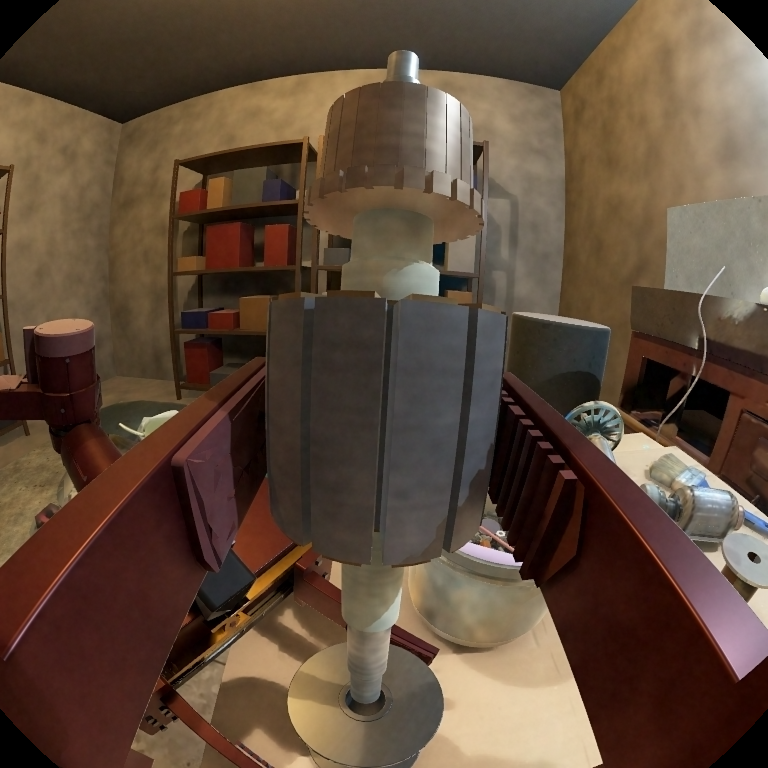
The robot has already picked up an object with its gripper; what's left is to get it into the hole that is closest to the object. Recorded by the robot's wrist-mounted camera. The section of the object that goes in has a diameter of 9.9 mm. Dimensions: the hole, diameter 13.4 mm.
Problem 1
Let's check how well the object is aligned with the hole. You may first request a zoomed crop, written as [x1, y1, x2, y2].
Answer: [300, 658, 410, 768]
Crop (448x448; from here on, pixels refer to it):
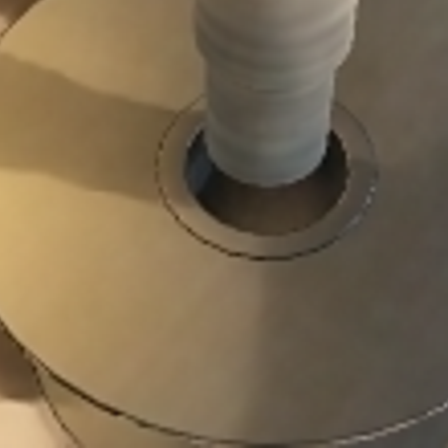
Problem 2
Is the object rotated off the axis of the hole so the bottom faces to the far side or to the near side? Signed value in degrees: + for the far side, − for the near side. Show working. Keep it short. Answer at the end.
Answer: If it were straight, the object would be seen about 22° from end-on
It's seen about 30° from end-on
Its top leans 30 - 22 = 8° to the far side, so its bottom points to the near side
Answer: -8
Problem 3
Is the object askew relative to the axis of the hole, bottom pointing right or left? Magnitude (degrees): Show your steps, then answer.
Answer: Bottom at [265, 145]
20 mm back along its center line: [273, 23]
If it were straight, that would be at [268, 54]
The difference has a component of 4.3 px right
At about 13.62 px/mm, that's 4.3 / 13.62 = 0.3 mm
Its top leans asin(0.3 / 20) = 1° that way, so its bottom points left
Answer: 1° left
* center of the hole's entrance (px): [266, 166]
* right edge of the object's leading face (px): [326, 147]
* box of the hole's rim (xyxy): [186, 102, 347, 233]
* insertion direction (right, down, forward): [-0.05, 0.96, 0.29]
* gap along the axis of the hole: 5.6 mm
